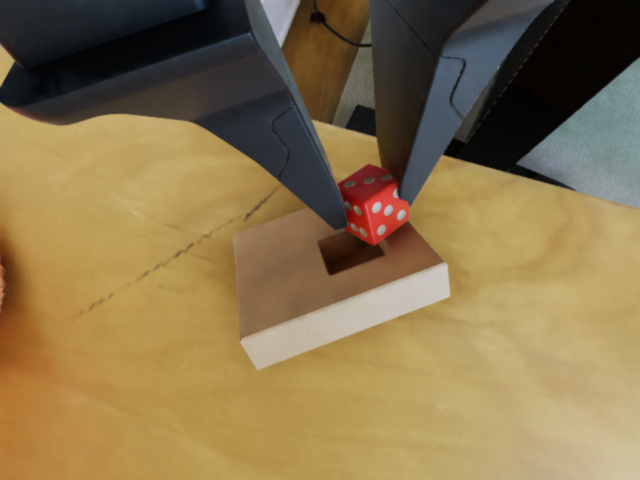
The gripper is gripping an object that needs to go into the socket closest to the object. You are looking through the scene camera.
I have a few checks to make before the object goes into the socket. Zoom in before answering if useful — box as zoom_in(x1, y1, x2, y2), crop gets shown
zoom_in(280, 130, 490, 340)
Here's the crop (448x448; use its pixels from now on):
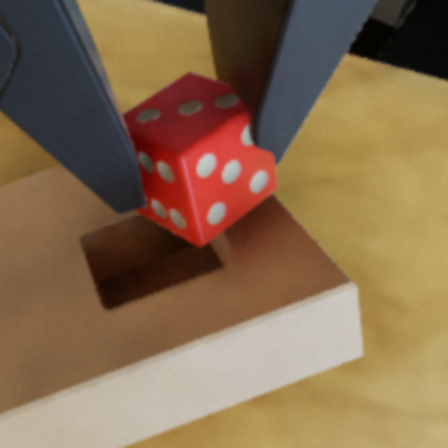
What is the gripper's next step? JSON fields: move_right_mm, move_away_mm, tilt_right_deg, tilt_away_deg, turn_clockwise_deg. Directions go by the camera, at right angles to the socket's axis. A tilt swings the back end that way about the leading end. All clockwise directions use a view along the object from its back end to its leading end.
{"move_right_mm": -8.1, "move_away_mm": -5.4, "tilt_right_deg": 0, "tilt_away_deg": 2, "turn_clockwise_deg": 24}
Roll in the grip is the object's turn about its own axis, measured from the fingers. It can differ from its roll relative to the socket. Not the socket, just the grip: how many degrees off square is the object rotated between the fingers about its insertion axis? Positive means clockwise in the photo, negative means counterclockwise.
-29°
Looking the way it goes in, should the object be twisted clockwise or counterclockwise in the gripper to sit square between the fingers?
It should be twisted clockwise in the gripper.
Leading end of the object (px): (204, 200)
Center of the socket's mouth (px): (154, 247)
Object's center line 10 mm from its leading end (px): (191, 139)
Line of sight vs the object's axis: 54 deg
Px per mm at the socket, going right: 7.4
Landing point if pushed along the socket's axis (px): (206, 211)
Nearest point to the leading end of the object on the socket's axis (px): (151, 236)
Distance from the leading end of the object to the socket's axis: 9.7 mm
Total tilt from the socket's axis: 2 deg
